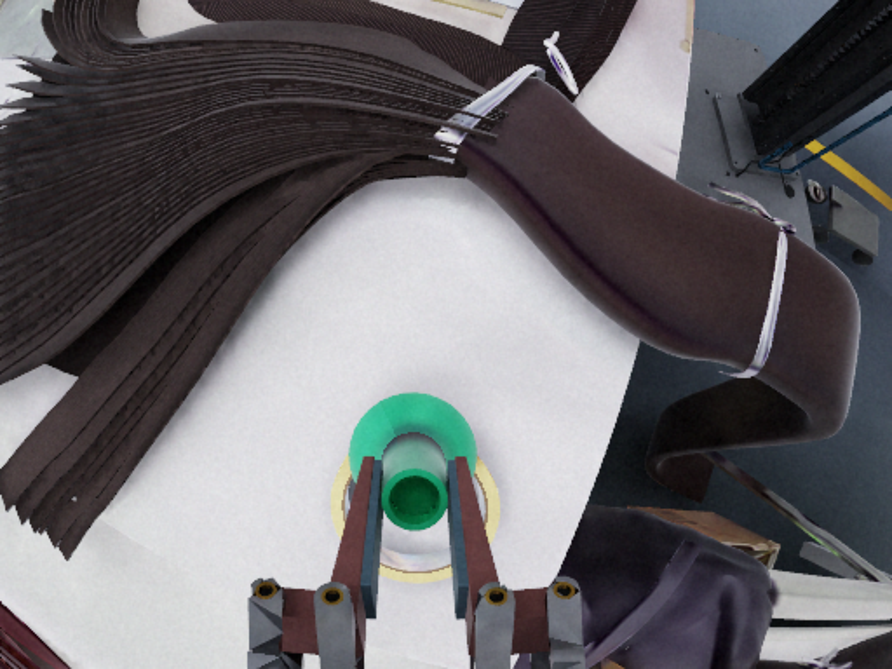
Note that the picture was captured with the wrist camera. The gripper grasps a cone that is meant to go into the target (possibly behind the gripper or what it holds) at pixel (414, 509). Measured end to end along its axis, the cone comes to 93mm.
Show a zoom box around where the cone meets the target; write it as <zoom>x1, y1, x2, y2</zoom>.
<zoom>180, 270, 560, 650</zoom>
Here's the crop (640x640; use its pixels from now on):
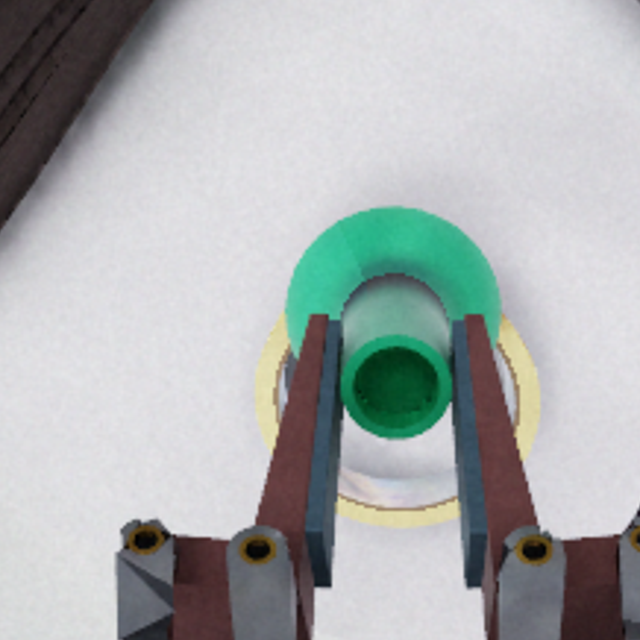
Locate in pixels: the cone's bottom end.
[393, 313]
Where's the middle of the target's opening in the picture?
[396, 404]
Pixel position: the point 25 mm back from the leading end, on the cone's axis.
[394, 328]
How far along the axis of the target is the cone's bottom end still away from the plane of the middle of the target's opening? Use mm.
Unclear from this far: roughly 0 to 22 mm. A closer look would settle it.
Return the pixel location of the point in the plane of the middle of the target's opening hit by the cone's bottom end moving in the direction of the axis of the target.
[394, 310]
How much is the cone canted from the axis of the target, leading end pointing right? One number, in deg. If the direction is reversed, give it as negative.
-3.7
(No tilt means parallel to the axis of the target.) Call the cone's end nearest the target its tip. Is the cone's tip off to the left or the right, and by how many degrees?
The left, 3.7°
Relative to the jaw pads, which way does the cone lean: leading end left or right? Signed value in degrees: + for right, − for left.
-1.5
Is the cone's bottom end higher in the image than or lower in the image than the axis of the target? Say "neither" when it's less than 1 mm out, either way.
Higher
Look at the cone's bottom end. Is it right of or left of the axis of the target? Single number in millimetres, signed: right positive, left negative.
-0.5
